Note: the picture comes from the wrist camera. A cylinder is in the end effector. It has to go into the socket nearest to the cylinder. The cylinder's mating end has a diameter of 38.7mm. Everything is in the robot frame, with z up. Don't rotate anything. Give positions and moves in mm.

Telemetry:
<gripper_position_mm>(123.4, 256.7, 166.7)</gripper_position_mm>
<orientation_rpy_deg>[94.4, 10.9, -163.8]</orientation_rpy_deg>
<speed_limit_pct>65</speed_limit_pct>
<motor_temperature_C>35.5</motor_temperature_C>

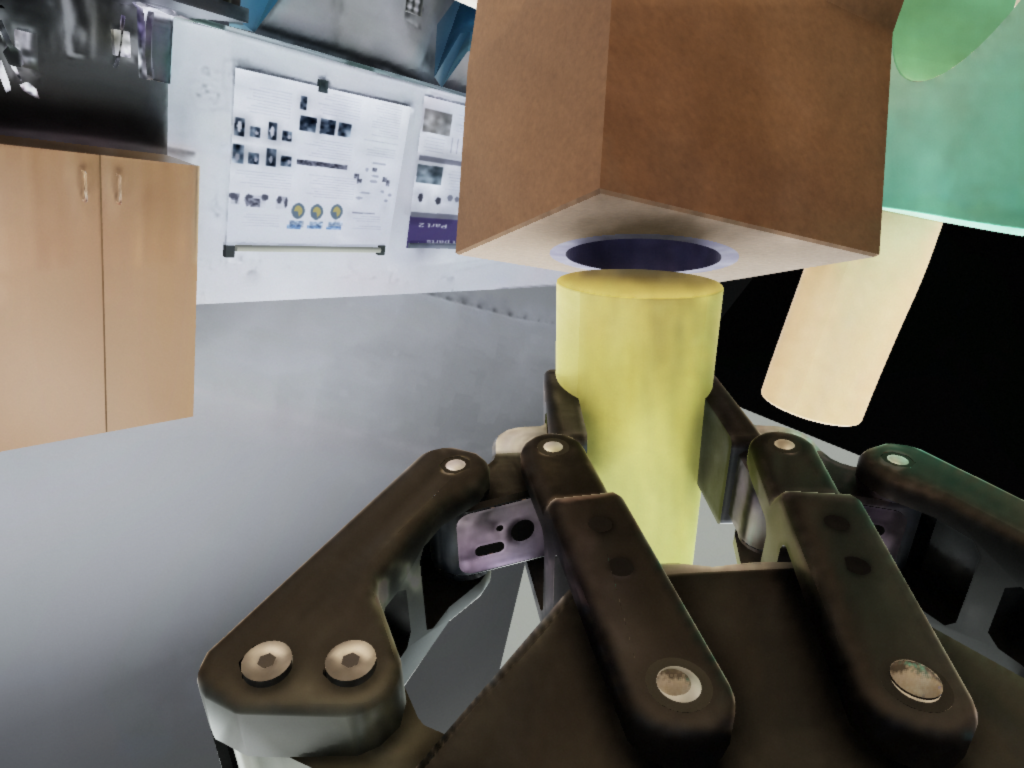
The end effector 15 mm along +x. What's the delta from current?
(15.0, 0.0, 0.0)
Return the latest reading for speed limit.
65%
